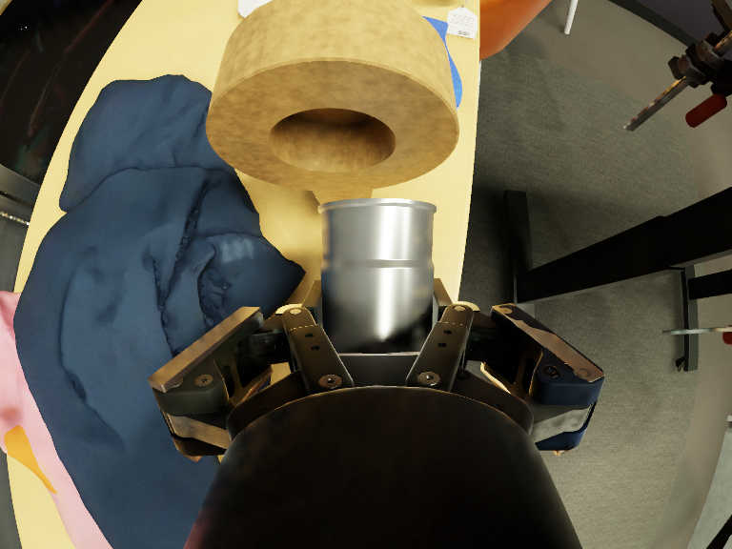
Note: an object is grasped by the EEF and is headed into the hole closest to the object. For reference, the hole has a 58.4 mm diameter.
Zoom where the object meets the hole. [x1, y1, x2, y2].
[120, 20, 530, 430]
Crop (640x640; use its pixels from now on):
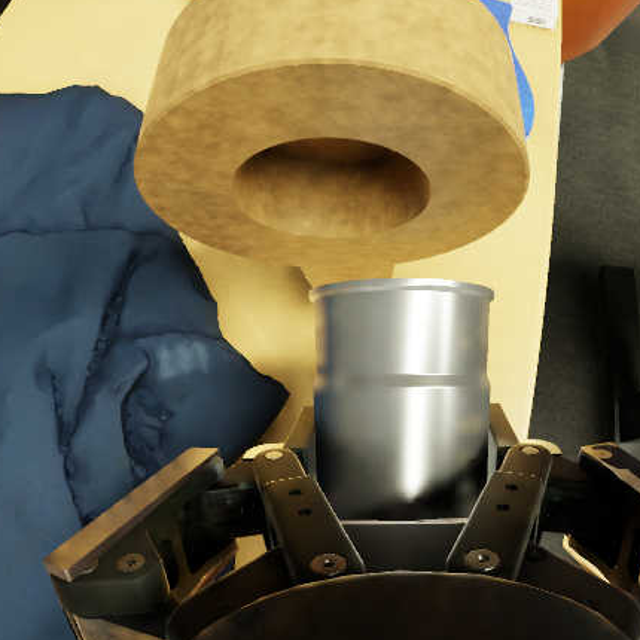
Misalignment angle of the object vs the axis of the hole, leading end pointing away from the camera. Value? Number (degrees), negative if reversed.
-12
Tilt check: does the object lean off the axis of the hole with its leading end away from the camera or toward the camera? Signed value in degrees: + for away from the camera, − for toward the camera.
-12
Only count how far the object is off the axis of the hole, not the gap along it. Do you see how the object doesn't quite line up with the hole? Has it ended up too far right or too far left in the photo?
It's ended up too far right.
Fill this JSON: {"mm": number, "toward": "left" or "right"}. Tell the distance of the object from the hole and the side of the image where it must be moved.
{"mm": 22, "toward": "left"}
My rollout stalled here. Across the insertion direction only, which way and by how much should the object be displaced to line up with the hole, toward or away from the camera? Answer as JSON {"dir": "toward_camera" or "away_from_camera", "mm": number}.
{"dir": "toward_camera", "mm": 21}
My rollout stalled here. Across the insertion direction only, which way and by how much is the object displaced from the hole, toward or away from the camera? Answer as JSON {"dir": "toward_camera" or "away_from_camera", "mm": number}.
{"dir": "away_from_camera", "mm": 21}
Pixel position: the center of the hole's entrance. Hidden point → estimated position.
(330, 195)
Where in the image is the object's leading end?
(401, 293)
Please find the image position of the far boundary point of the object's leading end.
(396, 304)
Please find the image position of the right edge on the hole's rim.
(430, 196)
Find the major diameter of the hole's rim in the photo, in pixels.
201 px
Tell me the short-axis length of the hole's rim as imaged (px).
100 px
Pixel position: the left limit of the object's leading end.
(309, 293)
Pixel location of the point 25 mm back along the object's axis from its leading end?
(401, 373)
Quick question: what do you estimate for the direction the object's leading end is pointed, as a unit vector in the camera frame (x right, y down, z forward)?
[0.00, -1.00, -0.05]
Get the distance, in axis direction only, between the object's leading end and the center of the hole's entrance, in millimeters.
23 mm
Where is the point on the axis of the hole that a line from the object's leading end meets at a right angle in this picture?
(327, 267)
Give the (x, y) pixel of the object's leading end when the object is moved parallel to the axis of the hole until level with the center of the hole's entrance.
(400, 227)
